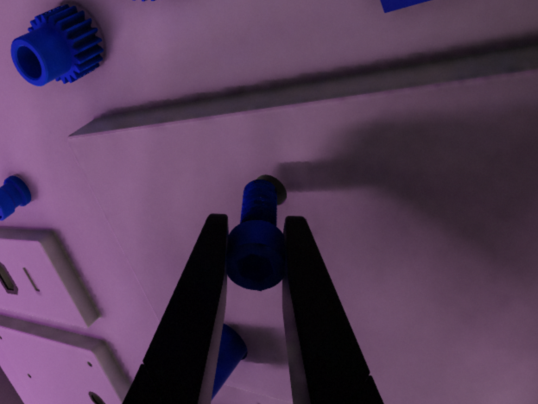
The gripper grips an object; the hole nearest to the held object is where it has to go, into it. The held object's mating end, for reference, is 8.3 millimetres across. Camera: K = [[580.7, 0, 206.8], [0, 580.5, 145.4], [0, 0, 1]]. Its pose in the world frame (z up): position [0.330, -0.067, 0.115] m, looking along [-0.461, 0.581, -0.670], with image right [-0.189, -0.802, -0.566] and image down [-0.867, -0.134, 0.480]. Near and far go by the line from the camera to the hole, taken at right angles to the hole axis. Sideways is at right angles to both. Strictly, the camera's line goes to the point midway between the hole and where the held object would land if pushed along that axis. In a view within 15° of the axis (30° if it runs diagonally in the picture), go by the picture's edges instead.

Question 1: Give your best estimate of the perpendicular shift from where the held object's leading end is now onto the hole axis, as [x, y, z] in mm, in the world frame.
[-3.3, 0.8, 0.0]
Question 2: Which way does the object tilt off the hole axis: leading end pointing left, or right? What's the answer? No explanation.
Left
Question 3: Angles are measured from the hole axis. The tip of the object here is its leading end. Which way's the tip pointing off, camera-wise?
Away from the camera.
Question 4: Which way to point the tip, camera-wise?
Toward the camera.
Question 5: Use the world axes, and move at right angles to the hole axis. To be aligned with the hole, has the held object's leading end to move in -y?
No
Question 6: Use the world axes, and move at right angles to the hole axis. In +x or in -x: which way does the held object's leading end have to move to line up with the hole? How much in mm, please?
-x, 3.3 mm
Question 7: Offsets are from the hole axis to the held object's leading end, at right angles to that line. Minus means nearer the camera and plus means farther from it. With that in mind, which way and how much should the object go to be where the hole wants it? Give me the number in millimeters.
+3.0 mm
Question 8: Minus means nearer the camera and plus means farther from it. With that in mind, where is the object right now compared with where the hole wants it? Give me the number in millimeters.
-3.0 mm
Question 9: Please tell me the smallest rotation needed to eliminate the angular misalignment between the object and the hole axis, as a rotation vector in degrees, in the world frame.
[-28, 0, 0]
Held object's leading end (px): (260, 192)
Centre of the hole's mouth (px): (270, 190)
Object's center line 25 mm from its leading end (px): (254, 258)
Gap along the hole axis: 5.7 mm
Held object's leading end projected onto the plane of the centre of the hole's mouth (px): (271, 180)
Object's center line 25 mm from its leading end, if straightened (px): (202, 253)
